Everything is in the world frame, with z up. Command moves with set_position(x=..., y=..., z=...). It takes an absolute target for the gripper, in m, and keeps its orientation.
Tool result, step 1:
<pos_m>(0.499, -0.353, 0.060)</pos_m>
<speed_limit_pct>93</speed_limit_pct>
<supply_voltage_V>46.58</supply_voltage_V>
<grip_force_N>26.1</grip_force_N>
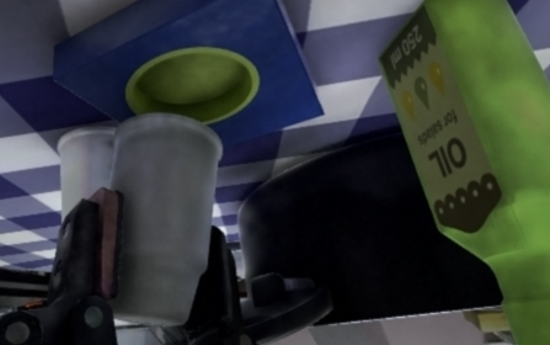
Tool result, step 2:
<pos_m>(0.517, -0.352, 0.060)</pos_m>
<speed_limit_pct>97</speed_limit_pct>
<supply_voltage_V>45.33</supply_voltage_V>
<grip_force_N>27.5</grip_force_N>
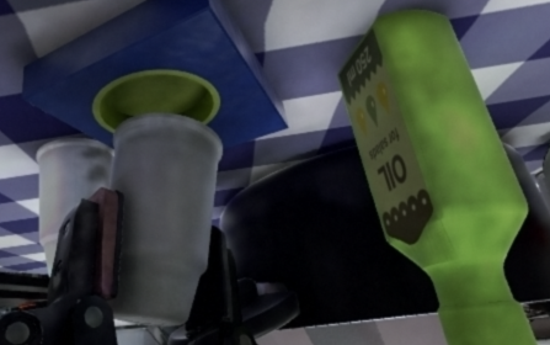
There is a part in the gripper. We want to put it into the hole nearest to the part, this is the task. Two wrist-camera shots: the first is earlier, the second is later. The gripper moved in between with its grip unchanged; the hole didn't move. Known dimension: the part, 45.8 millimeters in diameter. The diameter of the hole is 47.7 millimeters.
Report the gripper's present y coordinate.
-0.352
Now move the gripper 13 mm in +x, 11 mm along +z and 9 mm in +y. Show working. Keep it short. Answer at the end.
Now at (0.517, -0.352, 0.060)
Move by (0.013, 0.009, 0.011)
x: 0.517 + 0.013 = 0.530
y: -0.352 + 0.009 = -0.343
z: 0.060 + 0.011 = 0.071
Answer: set_position(x=0.530, y=-0.343, z=0.071)
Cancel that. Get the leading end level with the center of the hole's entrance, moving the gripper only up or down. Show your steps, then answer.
Now at (0.517, -0.352, 0.060)
Move by (0.000, 0.000, -0.014)
x: 0.517 + 0.000 = 0.517
y: -0.352 + 0.000 = -0.352
z: 0.060 - 0.014 = 0.046
Answer: set_position(x=0.517, y=-0.352, z=0.046)
